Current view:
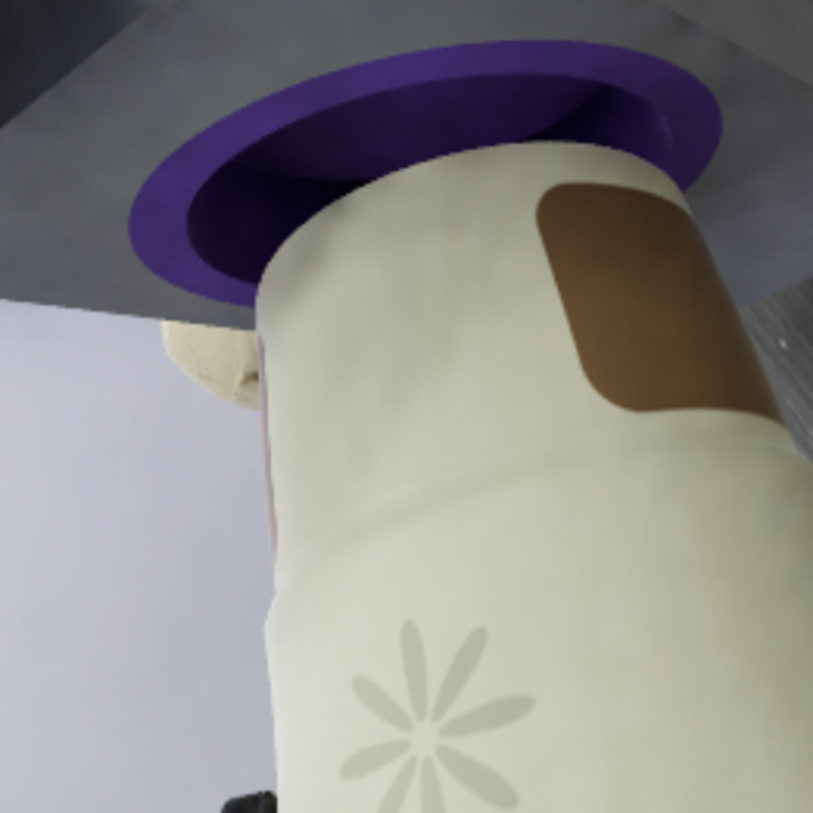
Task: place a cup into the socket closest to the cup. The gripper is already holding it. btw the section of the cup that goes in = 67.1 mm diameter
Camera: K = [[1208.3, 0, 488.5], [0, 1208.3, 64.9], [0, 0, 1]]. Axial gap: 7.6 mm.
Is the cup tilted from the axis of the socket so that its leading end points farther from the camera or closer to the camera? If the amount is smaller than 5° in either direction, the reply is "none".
farther

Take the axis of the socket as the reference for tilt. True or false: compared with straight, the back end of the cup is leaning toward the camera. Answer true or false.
true

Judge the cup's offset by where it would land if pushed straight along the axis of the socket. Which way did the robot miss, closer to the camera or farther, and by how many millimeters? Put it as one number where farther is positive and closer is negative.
+7 mm

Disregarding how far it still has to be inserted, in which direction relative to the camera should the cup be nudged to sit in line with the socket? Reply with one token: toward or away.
toward

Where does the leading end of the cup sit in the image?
(476, 258)

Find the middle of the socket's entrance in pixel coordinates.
(435, 199)

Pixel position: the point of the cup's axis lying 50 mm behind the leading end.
(560, 608)

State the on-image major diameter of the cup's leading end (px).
425 px

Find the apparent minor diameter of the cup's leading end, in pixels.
203 px

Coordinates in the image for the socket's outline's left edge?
(194, 251)

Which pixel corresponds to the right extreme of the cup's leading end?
(680, 210)

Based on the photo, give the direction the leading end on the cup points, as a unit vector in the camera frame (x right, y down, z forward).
[-0.21, -0.77, 0.60]

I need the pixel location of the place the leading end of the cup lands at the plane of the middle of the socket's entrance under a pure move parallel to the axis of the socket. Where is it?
(466, 211)

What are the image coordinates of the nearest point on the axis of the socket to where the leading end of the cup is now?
(444, 247)

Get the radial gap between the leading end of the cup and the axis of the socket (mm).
8 mm
